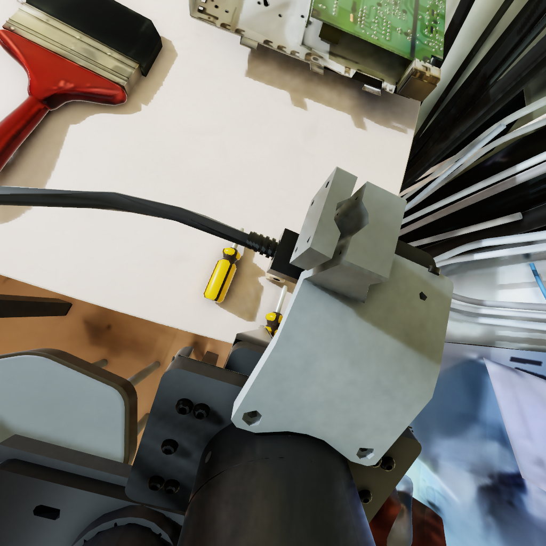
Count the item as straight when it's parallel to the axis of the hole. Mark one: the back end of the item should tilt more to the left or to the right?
left
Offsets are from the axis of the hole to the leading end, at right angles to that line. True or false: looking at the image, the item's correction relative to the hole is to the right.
False
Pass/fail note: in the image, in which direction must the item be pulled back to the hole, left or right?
Left
